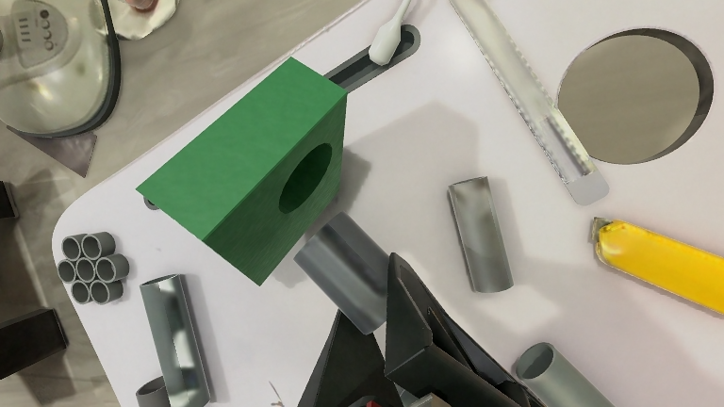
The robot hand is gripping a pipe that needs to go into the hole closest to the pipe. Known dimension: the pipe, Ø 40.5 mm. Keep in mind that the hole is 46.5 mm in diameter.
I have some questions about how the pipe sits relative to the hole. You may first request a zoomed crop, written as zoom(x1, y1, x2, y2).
zoom(180, 120, 400, 340)
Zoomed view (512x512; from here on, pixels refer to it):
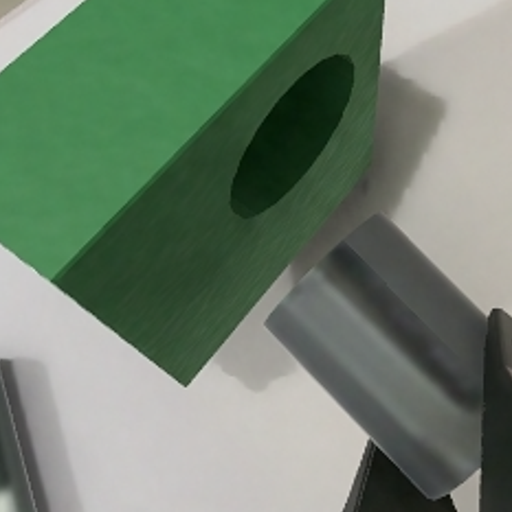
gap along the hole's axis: 0.0216 m
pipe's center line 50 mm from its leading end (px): (467, 413)
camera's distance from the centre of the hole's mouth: 17.9 cm
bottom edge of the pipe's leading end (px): (265, 327)
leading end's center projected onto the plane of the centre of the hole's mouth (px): (257, 220)
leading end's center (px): (324, 268)
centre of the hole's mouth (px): (296, 138)
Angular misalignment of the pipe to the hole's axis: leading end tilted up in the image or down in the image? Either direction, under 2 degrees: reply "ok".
up
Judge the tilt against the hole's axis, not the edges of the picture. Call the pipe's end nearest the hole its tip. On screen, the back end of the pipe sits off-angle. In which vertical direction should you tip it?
Up
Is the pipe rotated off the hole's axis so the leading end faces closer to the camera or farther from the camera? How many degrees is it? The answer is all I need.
closer, 5 degrees
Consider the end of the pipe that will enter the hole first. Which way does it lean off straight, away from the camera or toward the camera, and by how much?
Toward the camera, 5°
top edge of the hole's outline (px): (353, 60)
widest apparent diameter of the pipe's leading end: 165 px
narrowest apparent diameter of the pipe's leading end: 17 px
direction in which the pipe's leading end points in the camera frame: [-0.71, -0.70, 0.08]
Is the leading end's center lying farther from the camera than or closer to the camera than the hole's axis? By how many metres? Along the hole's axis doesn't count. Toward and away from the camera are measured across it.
farther, 0.0130 m
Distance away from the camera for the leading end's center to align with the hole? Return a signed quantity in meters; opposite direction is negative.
-0.0130
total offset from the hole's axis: 0.0256 m
